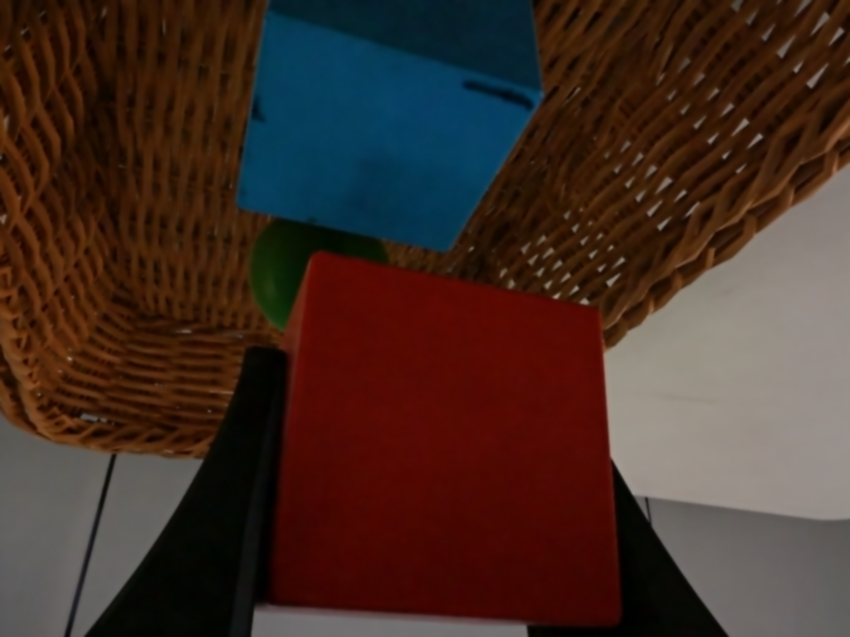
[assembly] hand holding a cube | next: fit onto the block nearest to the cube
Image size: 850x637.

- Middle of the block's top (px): [375, 159]
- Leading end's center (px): [419, 334]
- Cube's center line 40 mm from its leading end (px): [406, 556]
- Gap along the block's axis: 32.8 mm
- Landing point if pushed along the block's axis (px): [420, 203]
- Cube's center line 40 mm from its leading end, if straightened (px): [417, 552]
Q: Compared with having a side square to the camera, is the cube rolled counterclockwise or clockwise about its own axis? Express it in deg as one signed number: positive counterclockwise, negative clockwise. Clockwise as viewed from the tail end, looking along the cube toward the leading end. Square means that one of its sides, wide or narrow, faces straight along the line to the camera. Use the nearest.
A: -16
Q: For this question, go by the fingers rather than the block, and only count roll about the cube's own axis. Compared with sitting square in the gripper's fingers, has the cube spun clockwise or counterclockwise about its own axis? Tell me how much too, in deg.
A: 0°
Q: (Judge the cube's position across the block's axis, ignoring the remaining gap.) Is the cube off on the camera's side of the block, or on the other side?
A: the other side
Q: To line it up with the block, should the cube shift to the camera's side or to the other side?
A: the camera's side
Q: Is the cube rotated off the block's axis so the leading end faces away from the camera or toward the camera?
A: Toward
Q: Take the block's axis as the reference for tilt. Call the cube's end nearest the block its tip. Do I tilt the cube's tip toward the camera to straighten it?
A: No.
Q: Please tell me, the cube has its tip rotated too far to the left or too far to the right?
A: Too far to the right.
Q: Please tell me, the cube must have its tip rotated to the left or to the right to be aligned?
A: To the left.
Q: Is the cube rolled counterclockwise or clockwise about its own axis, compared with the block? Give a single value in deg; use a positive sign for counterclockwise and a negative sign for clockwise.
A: 1
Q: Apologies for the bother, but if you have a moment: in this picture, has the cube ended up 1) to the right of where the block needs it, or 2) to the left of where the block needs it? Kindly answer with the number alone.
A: 1
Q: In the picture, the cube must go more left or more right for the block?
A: More left
